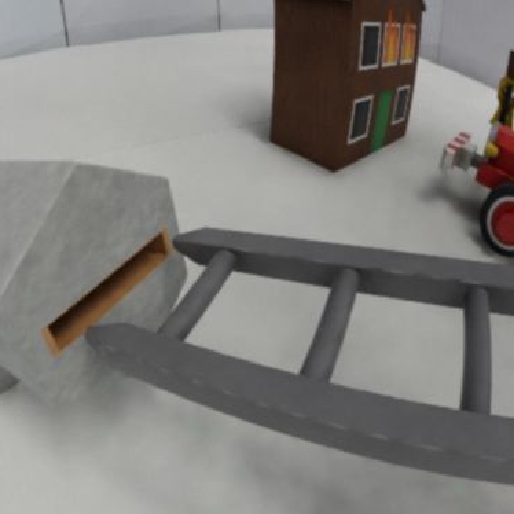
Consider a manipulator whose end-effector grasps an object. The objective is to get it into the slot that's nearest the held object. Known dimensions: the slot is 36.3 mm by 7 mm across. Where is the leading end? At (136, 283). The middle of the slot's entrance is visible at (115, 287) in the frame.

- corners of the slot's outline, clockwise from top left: (47, 326), (161, 231), (167, 255), (59, 351)
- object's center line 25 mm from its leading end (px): (256, 311)
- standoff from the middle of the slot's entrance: 7.3 mm
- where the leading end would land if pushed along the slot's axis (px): (110, 274)
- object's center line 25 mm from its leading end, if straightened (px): (252, 317)

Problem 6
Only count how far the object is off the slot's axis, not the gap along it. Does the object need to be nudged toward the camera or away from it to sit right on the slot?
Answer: Away from it

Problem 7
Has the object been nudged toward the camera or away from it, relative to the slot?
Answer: Toward it

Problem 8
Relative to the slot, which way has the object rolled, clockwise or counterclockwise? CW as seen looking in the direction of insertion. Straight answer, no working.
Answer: counterclockwise

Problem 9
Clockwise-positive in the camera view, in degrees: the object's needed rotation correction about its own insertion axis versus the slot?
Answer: 2°

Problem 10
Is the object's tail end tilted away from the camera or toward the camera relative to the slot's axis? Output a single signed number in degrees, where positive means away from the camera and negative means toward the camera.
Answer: 2

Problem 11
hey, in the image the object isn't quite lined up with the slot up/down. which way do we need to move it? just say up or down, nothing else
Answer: down

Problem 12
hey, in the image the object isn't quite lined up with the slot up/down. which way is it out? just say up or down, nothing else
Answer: up
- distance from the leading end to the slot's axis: 3.6 mm
